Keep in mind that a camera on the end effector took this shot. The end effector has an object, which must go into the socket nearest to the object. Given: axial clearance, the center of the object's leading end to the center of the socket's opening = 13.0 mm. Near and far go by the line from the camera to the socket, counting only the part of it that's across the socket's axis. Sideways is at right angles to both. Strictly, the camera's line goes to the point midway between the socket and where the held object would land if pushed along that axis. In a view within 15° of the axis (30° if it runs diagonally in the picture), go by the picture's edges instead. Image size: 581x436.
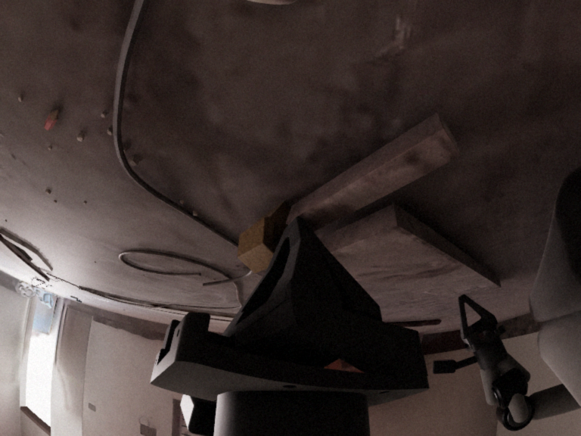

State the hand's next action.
Turn the object 18 degrees counterclockwise, as seen from its back end. Move the object 4.3 mm down in the image and 5.7 mm towards the camera. Then push it straight in.
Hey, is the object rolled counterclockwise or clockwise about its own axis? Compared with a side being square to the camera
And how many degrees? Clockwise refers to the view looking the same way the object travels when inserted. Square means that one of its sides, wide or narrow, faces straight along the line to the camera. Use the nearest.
32 degrees counterclockwise
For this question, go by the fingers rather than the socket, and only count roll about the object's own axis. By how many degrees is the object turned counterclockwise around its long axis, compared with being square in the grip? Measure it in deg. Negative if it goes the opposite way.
-8
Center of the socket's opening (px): [283, 236]
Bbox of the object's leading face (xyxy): [285, 205, 309, 236]
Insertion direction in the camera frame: [-0.60, 0.36, 0.72]
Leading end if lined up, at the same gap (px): [295, 230]
